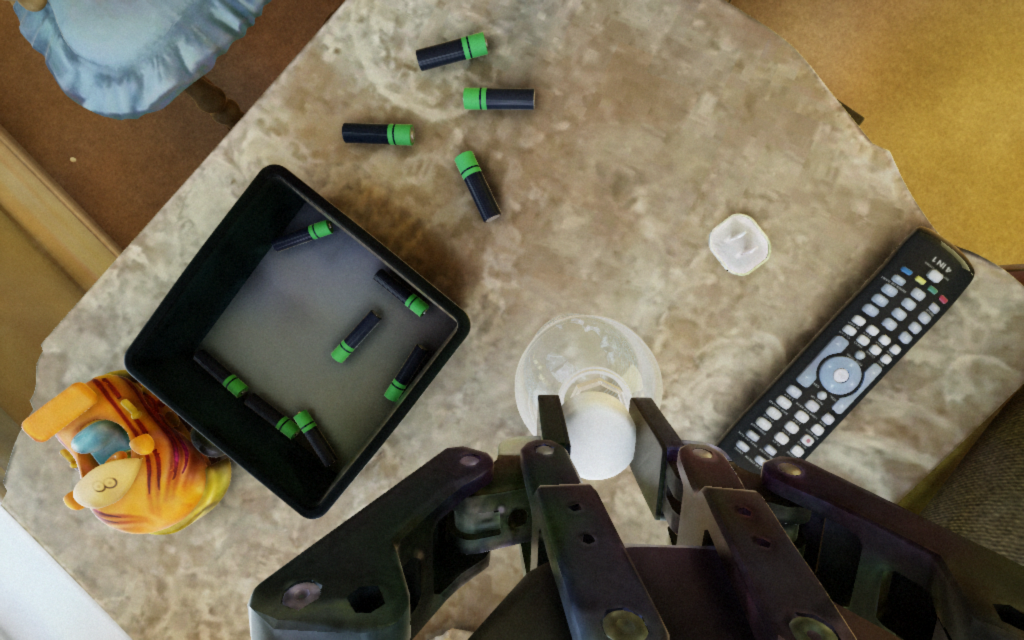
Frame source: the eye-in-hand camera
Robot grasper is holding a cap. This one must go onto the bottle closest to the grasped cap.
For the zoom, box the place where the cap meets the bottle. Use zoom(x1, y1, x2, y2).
zoom(520, 350, 670, 500)
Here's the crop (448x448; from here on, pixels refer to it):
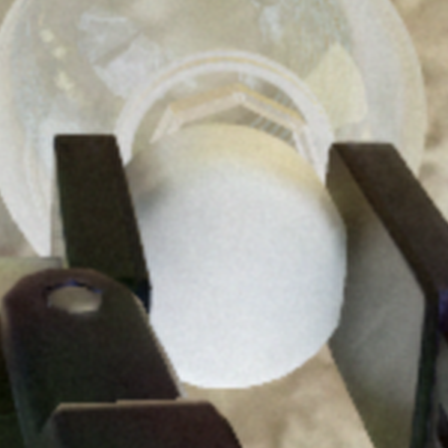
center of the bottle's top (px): (235, 186)
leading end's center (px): (214, 237)
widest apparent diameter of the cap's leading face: 242 px
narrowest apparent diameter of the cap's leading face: 223 px
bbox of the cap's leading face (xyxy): [94, 122, 335, 348]
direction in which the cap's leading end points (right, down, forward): [-0.01, -0.20, 0.98]
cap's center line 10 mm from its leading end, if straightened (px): (222, 260)
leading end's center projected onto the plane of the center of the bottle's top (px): (210, 225)

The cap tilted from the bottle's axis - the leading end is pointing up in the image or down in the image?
up

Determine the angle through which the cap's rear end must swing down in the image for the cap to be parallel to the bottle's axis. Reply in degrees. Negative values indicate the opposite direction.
-10

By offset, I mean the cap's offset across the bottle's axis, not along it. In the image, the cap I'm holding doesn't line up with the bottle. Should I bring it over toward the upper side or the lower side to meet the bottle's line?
upper

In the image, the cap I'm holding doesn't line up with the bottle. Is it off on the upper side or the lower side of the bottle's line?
lower

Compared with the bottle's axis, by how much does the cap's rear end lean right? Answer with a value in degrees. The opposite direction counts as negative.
5
